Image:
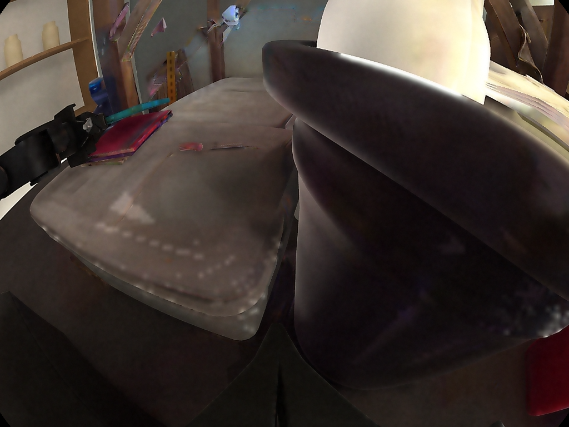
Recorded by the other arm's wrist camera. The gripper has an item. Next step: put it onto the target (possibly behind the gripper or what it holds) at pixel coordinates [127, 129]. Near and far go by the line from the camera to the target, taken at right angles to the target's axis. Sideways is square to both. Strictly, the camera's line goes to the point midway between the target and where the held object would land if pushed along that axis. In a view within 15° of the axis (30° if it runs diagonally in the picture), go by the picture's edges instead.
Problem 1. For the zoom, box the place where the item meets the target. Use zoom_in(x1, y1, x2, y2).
zoom_in(60, 50, 210, 200)
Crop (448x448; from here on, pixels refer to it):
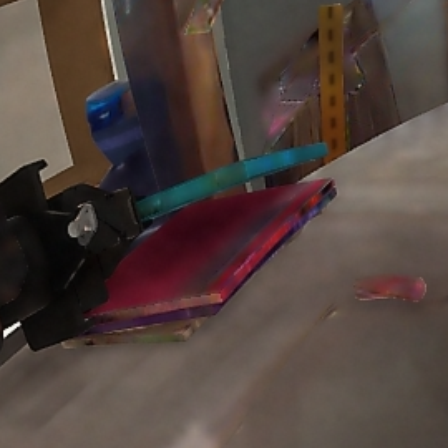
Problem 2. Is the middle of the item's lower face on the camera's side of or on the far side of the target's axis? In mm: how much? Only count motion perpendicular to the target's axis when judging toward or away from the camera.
Hard to tell from this view: somewhere between 11 mm to the camera's side and 7 mm to the far side. I'd look again from closer, or from another side.
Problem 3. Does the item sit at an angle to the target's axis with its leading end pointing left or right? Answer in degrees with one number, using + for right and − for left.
+1
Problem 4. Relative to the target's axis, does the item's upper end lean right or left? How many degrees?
left, 1 degree
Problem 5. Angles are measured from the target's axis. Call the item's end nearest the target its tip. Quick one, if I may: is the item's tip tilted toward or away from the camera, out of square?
Toward
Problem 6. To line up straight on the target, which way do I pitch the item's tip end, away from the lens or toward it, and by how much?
Away from the lens, 15°
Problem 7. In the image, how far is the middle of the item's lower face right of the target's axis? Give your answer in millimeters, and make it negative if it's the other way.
+4
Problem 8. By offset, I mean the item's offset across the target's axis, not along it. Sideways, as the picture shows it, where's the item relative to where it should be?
Too far right
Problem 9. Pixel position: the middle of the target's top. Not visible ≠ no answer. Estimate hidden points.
(200, 238)
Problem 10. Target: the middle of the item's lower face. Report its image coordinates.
(195, 200)
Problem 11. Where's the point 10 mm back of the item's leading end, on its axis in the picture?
(192, 188)
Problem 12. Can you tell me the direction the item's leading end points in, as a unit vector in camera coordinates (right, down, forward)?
[0.13, 0.84, 0.53]
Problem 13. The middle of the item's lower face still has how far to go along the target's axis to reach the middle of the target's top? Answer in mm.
33 mm
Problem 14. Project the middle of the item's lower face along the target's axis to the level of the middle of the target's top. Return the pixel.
(206, 239)
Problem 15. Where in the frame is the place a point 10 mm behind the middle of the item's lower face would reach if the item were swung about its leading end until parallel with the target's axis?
(192, 188)
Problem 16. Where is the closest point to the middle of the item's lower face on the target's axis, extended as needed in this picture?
(190, 199)
